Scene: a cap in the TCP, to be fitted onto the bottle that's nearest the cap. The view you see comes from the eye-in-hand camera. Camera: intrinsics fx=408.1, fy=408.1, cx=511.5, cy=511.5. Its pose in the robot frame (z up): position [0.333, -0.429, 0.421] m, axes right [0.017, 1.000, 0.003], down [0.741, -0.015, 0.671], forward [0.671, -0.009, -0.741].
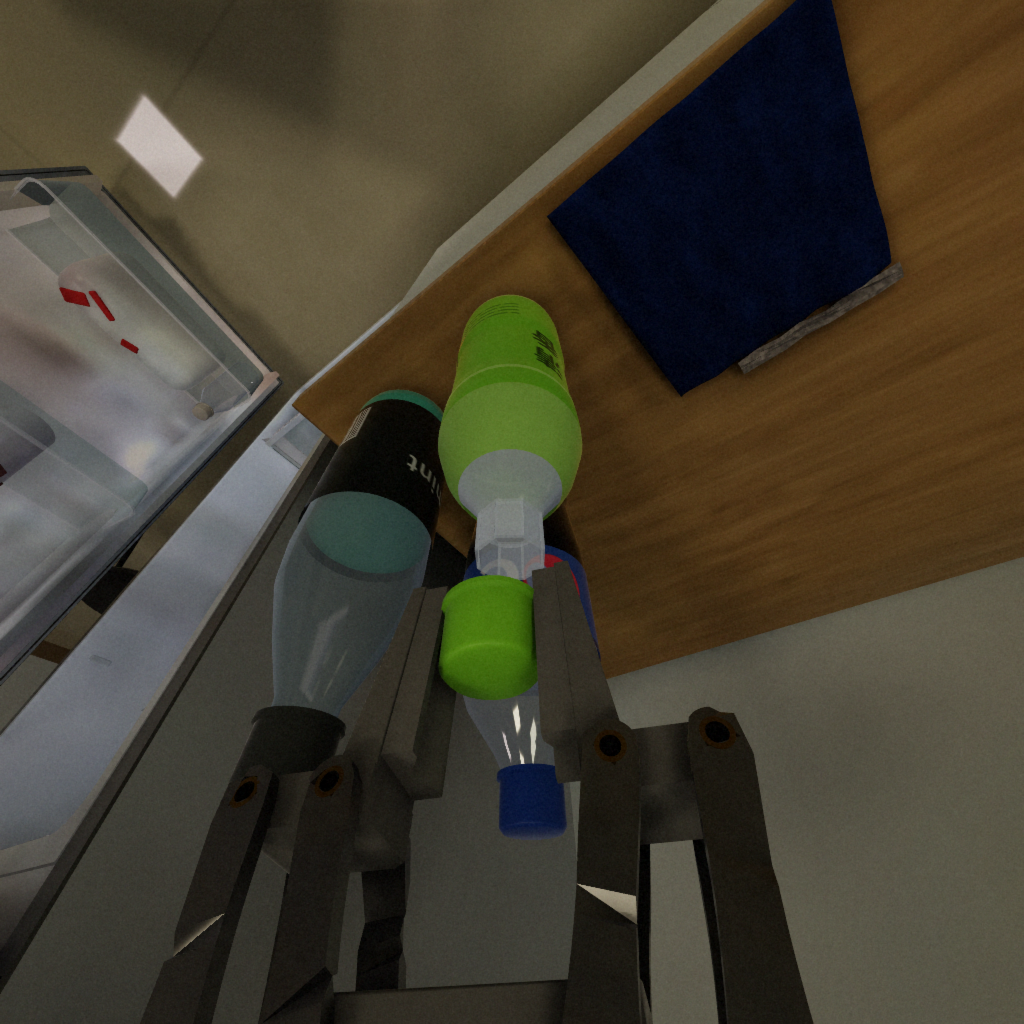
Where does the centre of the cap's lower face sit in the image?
[492, 610]

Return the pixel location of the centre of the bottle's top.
[510, 559]

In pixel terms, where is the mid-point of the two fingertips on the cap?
[496, 603]

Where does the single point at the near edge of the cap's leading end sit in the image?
[492, 575]

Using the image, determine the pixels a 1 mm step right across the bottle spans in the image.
2.7

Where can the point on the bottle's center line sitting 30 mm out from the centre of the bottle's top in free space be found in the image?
[510, 632]

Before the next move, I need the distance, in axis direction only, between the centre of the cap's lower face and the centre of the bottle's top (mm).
22 mm

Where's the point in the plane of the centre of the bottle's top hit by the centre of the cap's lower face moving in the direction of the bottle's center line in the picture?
[494, 559]

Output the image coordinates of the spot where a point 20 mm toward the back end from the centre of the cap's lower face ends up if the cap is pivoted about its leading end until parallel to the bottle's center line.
[490, 669]

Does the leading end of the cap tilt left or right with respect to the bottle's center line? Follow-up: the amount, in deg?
Left, 1 deg

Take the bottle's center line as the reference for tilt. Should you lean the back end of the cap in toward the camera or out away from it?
away

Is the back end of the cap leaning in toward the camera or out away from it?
toward

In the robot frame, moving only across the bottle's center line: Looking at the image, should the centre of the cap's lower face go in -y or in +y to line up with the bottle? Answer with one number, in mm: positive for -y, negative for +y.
-6

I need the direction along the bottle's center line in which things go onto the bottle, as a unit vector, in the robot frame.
[0.00, 0.00, -1.00]

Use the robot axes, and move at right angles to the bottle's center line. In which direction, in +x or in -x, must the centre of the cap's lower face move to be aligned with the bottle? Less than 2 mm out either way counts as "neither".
neither
